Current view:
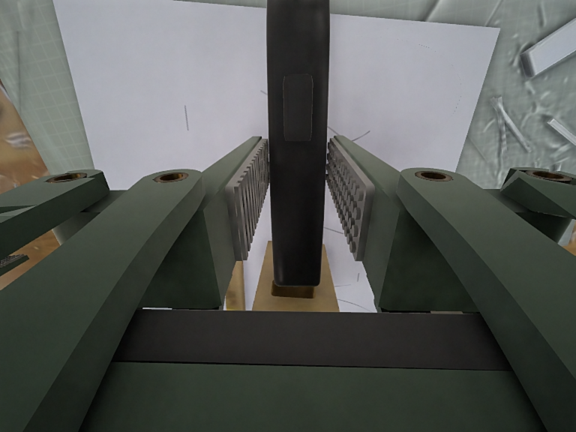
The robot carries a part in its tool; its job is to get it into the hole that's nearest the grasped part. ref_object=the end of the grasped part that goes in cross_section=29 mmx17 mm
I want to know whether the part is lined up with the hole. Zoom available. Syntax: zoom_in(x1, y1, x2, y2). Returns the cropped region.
zoom_in(160, 110, 410, 360)
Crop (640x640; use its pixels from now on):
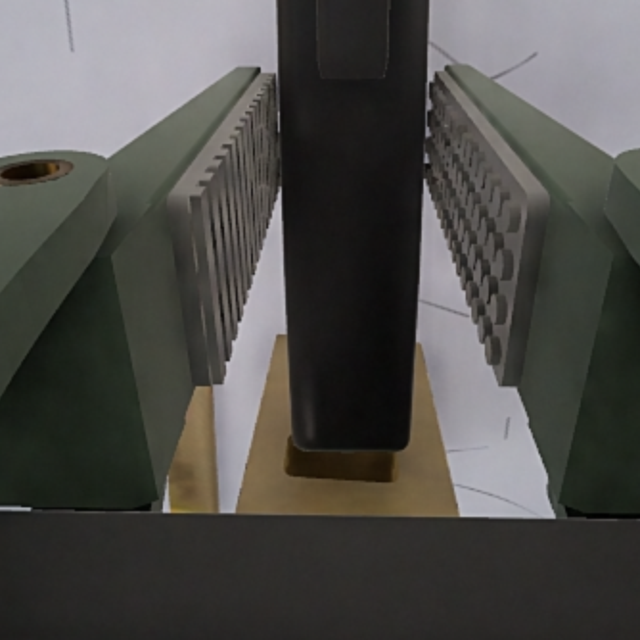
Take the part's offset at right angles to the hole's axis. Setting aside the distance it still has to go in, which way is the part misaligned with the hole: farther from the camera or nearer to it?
Nearer
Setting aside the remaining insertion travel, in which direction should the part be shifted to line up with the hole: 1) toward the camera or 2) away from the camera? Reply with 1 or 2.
2
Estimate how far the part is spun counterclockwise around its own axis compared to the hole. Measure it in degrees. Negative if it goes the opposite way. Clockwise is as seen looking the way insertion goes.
0
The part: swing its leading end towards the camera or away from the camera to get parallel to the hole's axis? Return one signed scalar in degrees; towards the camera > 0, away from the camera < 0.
+5
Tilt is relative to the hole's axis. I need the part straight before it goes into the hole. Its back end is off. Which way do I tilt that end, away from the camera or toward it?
Away from the camera.
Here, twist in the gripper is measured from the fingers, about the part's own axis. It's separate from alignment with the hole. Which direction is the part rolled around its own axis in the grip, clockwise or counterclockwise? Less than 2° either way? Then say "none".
none
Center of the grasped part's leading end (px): (350, 430)
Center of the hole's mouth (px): (341, 456)
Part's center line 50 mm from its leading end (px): (351, 251)
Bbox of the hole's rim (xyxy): [281, 432, 400, 483]
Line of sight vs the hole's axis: 51°
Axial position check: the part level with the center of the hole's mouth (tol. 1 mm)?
No
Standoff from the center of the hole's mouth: 9.5 mm
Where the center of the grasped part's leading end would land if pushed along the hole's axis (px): (348, 461)
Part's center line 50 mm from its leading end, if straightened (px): (365, 245)
